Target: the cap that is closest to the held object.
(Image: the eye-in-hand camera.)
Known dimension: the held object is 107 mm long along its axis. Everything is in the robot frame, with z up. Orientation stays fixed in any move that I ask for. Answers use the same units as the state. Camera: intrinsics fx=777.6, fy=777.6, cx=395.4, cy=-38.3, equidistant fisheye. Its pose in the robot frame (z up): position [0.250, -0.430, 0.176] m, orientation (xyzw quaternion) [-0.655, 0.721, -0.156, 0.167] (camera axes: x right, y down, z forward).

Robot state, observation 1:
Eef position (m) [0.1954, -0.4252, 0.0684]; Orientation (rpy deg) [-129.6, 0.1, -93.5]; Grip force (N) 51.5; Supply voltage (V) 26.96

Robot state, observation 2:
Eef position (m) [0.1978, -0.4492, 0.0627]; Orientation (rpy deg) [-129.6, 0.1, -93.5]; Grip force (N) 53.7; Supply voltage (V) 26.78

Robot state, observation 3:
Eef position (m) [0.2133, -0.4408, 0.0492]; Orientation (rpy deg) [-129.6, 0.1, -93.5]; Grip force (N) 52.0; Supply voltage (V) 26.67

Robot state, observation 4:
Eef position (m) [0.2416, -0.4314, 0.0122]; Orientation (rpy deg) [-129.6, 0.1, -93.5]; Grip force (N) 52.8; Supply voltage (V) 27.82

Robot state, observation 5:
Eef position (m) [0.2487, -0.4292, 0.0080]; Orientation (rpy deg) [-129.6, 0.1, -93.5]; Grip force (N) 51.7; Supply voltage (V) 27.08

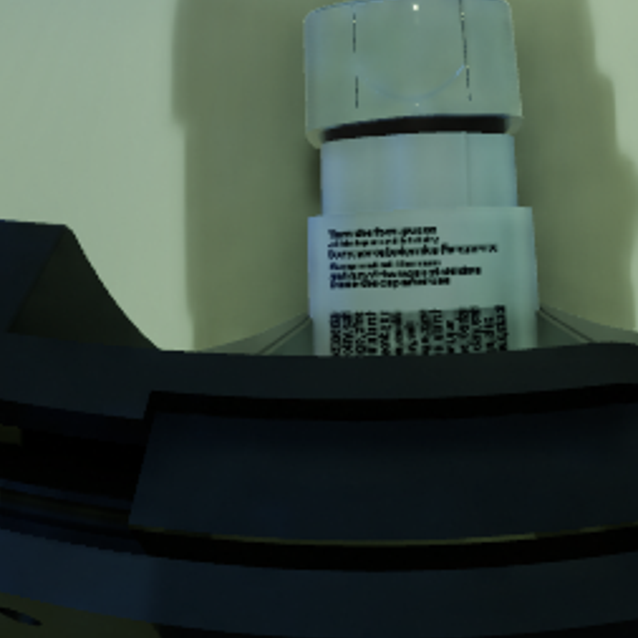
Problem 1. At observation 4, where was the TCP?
[0.2416, -0.4314, 0.0122]
